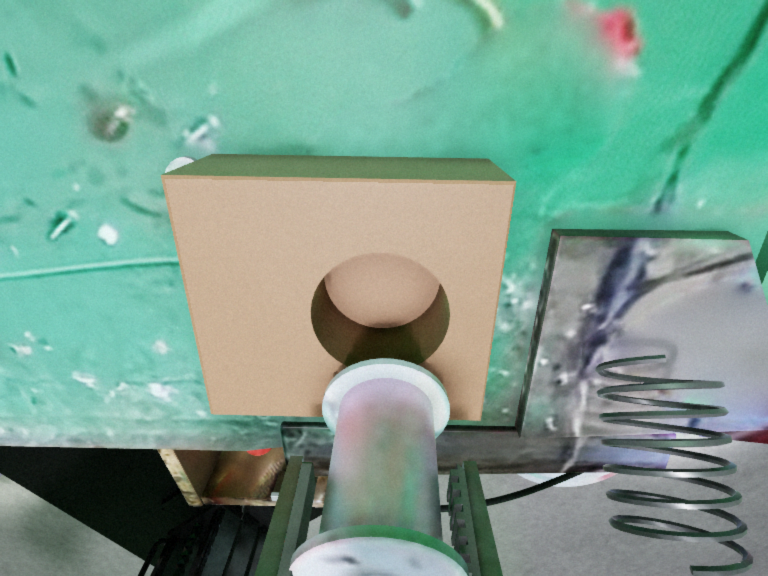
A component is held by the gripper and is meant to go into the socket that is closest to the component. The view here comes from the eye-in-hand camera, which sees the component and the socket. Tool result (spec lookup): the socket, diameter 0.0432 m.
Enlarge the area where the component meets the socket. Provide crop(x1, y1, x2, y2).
crop(150, 126, 600, 576)
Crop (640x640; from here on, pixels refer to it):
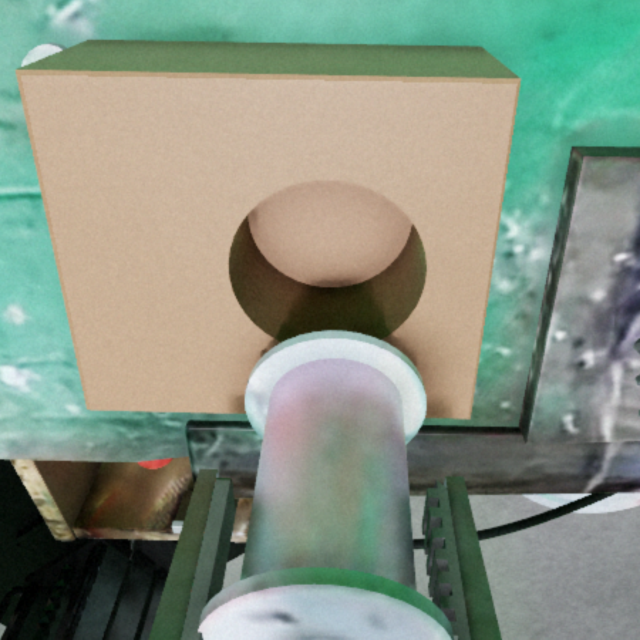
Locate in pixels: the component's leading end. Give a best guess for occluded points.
(335, 399)
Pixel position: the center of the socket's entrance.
(327, 272)
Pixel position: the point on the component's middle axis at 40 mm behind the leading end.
(330, 568)
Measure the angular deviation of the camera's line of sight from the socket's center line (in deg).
30°
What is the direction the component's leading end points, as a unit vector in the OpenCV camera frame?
[0.03, -0.52, 0.86]
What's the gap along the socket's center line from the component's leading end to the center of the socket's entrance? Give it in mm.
4.7 mm
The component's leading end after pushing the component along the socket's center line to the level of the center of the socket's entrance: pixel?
(335, 386)
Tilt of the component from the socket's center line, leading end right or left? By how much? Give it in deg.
0°
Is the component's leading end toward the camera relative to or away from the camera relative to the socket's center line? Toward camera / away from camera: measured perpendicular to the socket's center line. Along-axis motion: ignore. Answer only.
away
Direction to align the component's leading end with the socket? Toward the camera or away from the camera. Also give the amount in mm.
toward, 31.4 mm
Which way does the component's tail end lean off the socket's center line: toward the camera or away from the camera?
away
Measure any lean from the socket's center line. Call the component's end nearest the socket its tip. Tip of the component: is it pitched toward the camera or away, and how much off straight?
Toward, 5°
